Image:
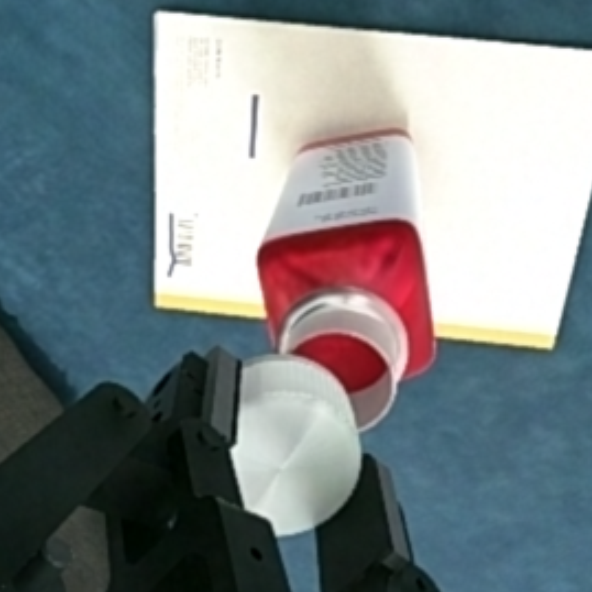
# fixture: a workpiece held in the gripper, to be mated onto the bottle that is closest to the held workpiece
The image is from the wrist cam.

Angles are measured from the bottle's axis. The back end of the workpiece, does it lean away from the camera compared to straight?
No
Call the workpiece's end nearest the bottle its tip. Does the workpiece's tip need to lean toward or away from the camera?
It needs to lean toward the camera.
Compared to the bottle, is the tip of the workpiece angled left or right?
Left.
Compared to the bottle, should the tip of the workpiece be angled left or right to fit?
Right.
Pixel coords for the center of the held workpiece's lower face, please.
x=274, y=426
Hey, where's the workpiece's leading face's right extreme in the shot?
x=351, y=433
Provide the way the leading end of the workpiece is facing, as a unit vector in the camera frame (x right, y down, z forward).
[-0.13, -0.37, 0.92]
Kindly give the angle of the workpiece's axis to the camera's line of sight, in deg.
30°
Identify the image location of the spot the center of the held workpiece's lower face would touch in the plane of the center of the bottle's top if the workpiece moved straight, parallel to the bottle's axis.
x=286, y=378
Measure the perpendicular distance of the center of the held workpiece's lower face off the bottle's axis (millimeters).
14.2 mm
